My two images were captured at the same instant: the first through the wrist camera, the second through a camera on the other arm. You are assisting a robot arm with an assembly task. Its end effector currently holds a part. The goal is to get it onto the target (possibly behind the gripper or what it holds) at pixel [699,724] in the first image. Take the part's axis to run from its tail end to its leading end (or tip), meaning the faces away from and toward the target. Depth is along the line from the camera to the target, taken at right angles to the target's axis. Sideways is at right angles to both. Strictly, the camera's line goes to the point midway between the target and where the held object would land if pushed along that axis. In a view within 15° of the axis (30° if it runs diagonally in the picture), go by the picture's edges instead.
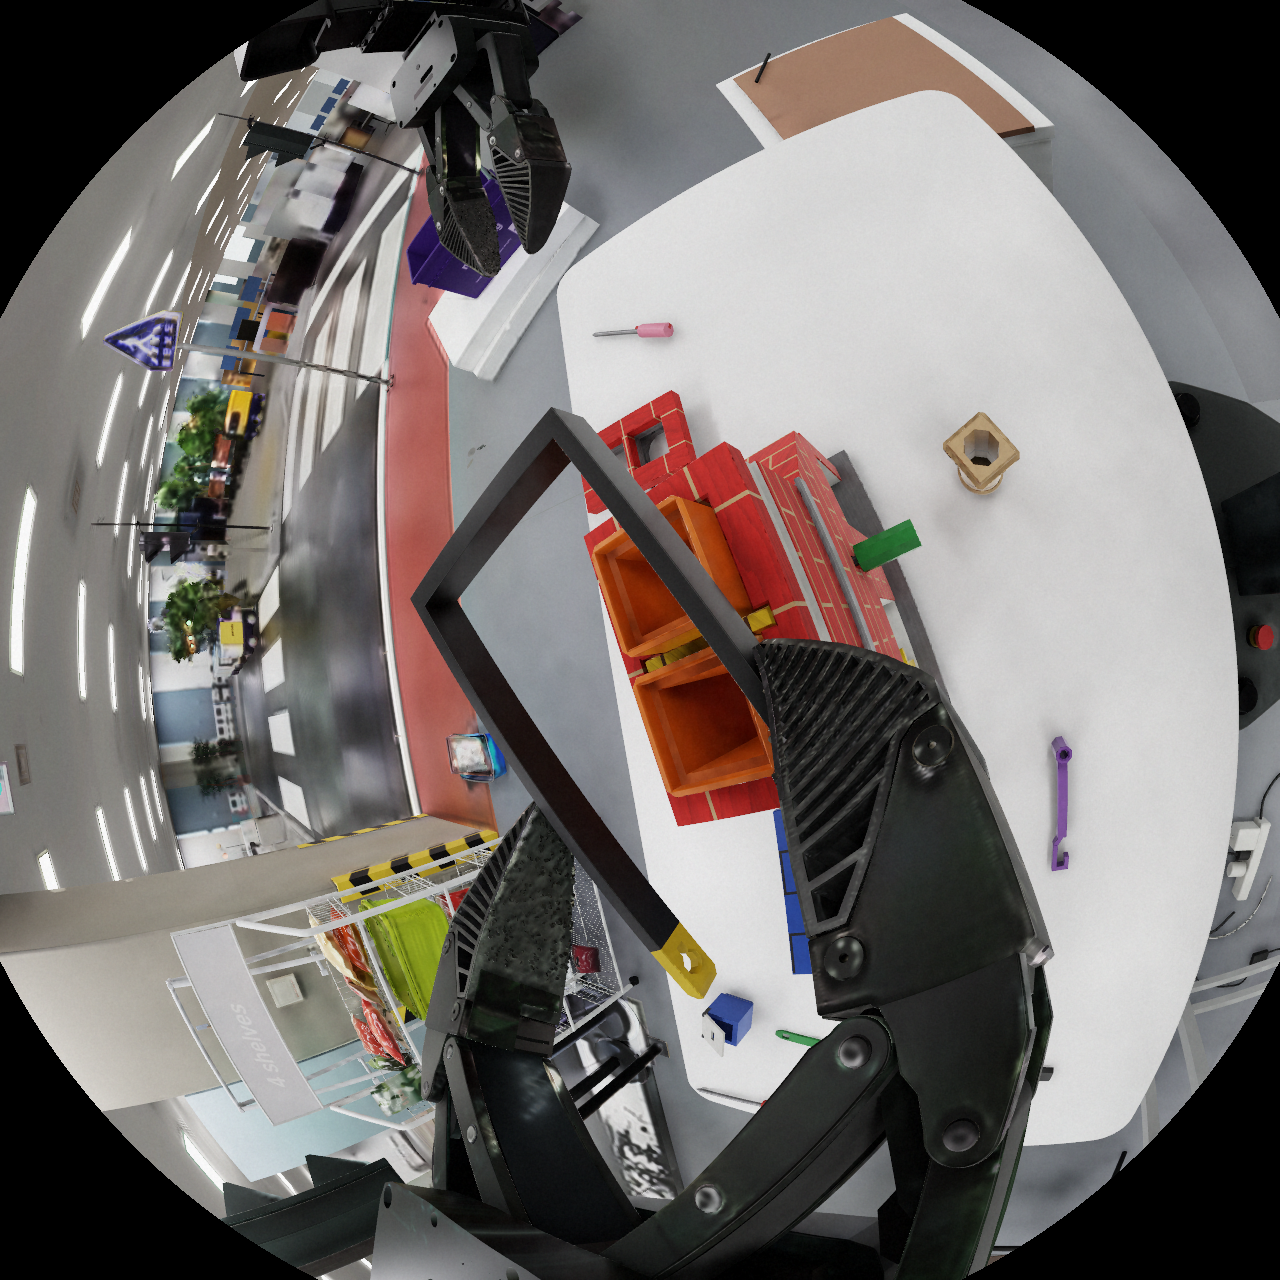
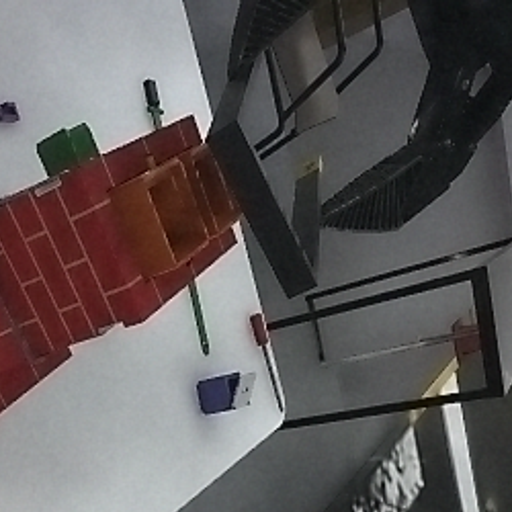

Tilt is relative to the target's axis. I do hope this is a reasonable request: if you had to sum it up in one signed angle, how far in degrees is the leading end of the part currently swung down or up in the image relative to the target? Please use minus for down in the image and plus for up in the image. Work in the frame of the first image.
+11°

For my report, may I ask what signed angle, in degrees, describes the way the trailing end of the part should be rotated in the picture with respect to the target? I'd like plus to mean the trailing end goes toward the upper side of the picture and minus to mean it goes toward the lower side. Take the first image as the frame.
+11°

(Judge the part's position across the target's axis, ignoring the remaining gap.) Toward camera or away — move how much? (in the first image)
2.6 mm away from the camera.

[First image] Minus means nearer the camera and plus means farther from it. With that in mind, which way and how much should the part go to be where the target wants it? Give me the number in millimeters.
+2.6 mm

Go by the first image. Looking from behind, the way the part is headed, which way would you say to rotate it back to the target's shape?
Clockwise.

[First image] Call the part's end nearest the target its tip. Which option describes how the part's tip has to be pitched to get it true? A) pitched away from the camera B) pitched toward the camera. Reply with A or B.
B

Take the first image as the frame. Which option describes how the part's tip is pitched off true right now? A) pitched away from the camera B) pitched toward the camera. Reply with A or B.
A
